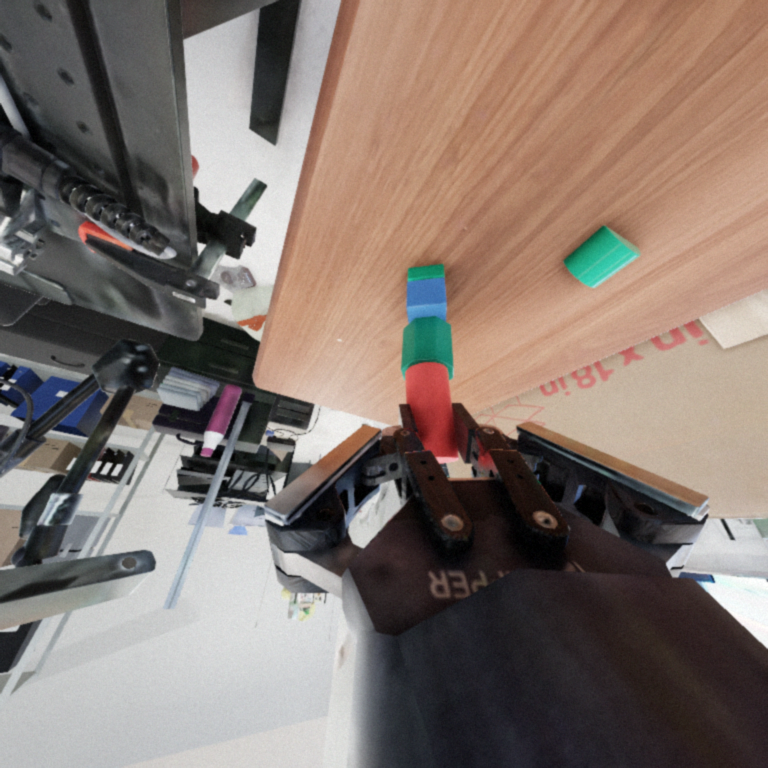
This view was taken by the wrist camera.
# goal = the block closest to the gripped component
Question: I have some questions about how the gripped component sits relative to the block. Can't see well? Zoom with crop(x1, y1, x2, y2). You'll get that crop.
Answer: crop(340, 320, 520, 500)
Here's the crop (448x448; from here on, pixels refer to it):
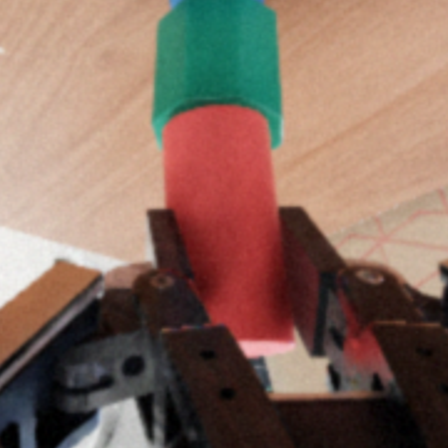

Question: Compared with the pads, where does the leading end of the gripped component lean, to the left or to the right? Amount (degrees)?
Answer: 0°

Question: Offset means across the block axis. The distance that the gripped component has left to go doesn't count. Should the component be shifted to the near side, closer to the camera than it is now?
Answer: No

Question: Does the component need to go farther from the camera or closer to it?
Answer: Farther from the camera, by 8.4 mm.

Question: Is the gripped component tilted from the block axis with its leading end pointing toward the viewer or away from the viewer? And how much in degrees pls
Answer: 7° toward

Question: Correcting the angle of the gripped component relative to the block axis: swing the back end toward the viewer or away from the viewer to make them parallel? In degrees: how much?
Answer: 7° toward

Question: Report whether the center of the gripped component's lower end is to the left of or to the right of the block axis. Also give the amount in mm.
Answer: 0.9 mm left

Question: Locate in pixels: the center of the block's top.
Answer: [217, 135]

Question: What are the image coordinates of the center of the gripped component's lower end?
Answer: [214, 129]

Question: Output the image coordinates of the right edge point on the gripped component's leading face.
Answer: [268, 125]

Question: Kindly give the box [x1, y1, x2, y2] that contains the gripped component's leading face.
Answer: [161, 103, 268, 151]

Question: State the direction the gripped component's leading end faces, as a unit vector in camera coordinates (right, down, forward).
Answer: [-0.01, -0.91, 0.41]

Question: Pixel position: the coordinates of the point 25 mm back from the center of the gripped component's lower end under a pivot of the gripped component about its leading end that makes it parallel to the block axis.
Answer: [215, 208]

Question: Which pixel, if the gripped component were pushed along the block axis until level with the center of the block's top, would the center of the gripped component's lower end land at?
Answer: [214, 119]
